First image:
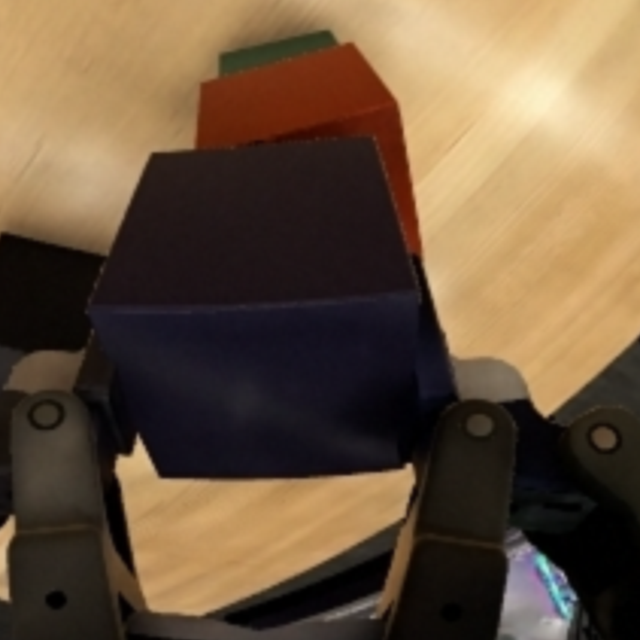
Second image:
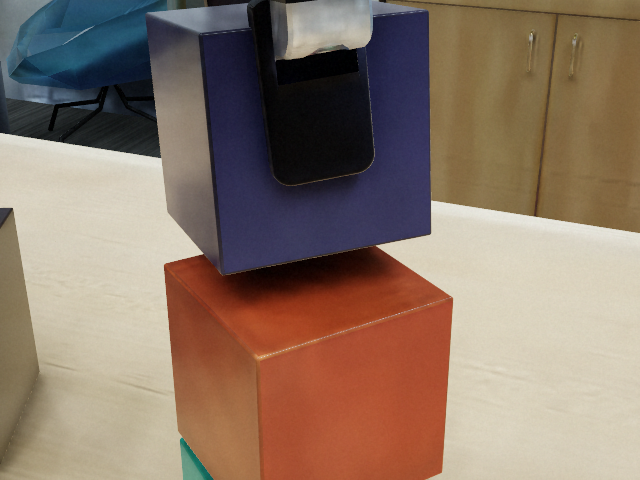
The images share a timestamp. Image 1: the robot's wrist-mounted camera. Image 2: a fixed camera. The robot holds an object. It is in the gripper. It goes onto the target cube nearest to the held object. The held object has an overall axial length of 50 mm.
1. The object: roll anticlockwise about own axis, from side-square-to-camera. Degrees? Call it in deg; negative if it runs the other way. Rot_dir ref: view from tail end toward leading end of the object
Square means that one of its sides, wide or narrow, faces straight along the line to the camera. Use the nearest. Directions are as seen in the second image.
+19
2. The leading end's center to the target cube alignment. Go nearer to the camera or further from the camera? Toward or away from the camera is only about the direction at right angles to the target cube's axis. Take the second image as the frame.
Nearer
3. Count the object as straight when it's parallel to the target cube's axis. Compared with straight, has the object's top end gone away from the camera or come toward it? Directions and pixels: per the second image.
Away
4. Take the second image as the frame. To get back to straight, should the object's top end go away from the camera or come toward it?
Toward
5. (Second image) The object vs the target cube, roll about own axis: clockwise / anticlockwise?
Clockwise
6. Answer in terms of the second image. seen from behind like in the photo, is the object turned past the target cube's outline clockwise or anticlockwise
clockwise
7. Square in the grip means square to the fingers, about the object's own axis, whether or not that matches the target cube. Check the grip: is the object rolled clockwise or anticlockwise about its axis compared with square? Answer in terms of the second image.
Anticlockwise
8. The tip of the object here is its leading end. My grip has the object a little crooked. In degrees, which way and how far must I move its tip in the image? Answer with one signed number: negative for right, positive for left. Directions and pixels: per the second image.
3°
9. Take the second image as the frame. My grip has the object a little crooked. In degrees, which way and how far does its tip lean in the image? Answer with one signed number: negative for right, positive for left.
-3°
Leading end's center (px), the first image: [272, 236]
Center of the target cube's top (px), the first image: [318, 216]
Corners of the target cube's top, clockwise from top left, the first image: [191, 156], [400, 99], [425, 263], [248, 311]
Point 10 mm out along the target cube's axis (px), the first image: [325, 239]
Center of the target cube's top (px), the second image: [303, 279]
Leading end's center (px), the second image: [292, 224]
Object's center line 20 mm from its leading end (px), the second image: [286, 143]
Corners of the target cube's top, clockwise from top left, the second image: [161, 262], [339, 218], [456, 297], [256, 359]
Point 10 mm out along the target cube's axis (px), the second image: [303, 240]
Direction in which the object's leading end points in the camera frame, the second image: [0.05, 0.94, 0.34]
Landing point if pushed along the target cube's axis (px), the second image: [292, 256]
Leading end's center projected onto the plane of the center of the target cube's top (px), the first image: [269, 216]
